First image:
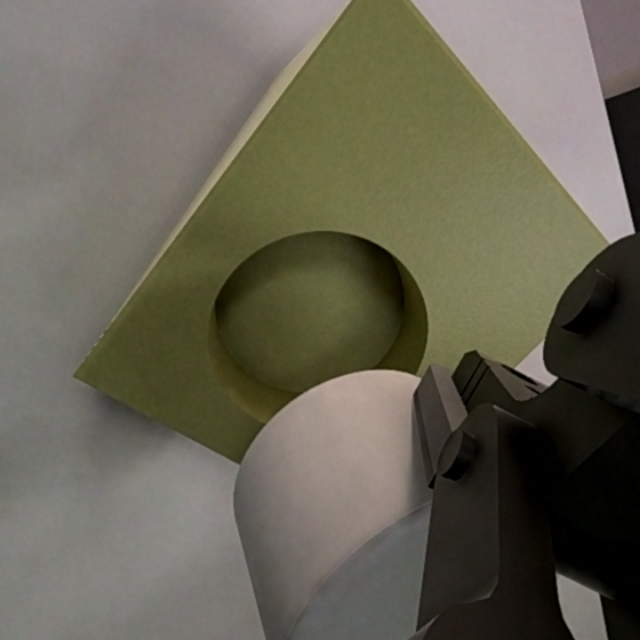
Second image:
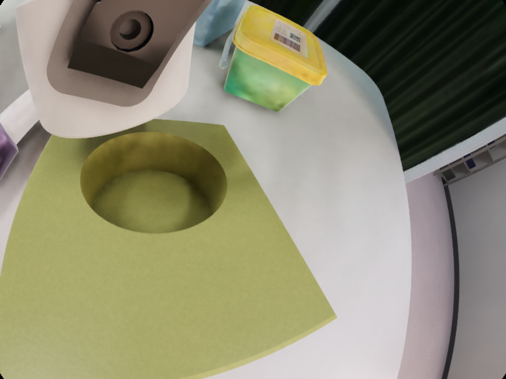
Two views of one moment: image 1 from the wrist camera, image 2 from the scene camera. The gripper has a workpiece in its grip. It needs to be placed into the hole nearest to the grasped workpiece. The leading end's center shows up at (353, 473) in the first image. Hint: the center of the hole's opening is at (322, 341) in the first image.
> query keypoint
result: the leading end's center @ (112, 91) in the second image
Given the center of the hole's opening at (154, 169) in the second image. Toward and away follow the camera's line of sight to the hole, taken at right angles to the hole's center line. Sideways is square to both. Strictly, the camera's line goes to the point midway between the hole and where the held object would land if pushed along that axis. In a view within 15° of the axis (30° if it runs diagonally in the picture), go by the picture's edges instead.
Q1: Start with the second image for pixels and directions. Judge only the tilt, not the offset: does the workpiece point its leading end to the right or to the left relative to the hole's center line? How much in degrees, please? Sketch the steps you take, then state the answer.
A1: Leading end at (112, 91)
10 mm back along its center line: (109, 64)
If it were straight, that would be at (115, 63)
The difference has a component of 5.2 px to the left
At about 2.87 px/mm, that's 5.2 / 2.87 = 1.8 mm
Its rear end leans asin(1.8 / 10) = 10° that way, so its leading end points to the right
Final answer: right, 10°
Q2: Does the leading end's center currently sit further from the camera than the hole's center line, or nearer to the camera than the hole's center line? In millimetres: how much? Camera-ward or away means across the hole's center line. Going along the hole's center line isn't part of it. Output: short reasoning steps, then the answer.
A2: The second image: leading end at (112, 91), hole at (154, 169)
The first image: leading end at (353, 473), hole at (322, 341)
Let g be the gap along the axis, d the offset away from the second image's camera, and s the offset to the right in the second image
s ≈ -17.3 mm
In the second image it looks 25.8 mm out along the axis: 0.78 g + 0.62 d + 0.09 s = 25.8
In the first image it looks -1.8 mm across the axis (right is positive): -0.8 d - 0.59 s = -1.8
Solving: g = 23.1 mm, d = 15.0 mm
Final answer: further, 15.0 mm
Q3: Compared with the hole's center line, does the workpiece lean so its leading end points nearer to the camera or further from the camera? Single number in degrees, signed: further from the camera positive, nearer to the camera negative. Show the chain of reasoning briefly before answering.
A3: Leading end at (112, 91)
10 mm back along its center line: (109, 64)
If it were straight, that would be at (115, 63)
The difference has a component of 0.9 px nearer to the camera
At about 0.77 px/mm, that's 0.9 / 0.77 = 1.2 mm
Its rear end leans asin(1.2 / 10) = 7° that way, so its leading end points further from the camera
Final answer: 7
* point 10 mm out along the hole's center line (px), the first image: (327, 359)
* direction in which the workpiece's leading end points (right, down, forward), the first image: [-0.39, -0.42, 0.82]
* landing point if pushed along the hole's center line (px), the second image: (110, 146)
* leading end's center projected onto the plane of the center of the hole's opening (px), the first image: (337, 417)
